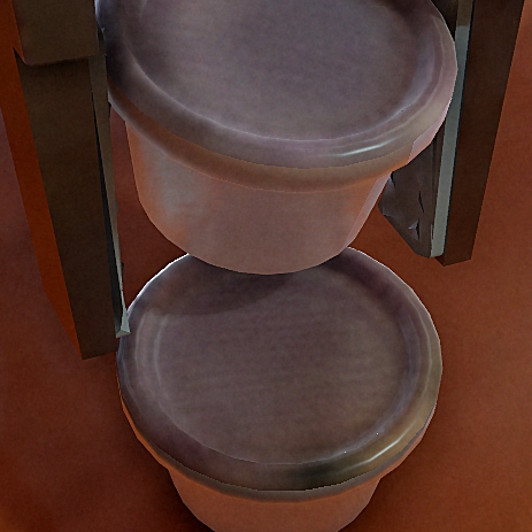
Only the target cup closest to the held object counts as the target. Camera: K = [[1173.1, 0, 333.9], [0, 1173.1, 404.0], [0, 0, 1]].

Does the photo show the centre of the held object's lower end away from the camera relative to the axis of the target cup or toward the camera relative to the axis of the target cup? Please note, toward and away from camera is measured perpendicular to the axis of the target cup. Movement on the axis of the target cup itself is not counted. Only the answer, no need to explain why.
away
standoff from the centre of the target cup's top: 8.2 mm
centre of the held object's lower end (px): (253, 188)
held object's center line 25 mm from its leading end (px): (279, 32)
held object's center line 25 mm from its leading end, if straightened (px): (255, 25)
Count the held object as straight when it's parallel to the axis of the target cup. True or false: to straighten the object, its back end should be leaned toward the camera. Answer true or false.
false
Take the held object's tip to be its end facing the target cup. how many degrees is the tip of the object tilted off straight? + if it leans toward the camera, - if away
-2°
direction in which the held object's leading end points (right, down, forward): [-0.17, 0.55, 0.82]
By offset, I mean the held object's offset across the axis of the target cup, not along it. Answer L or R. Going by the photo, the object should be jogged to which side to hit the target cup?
R
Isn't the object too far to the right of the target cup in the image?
No
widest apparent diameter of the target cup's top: 328 px
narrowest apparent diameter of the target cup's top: 257 px
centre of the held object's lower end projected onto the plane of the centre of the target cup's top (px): (252, 232)
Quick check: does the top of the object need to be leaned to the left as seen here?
Yes.
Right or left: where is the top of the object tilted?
right
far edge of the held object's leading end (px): (256, 107)
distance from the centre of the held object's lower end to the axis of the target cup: 19.8 mm
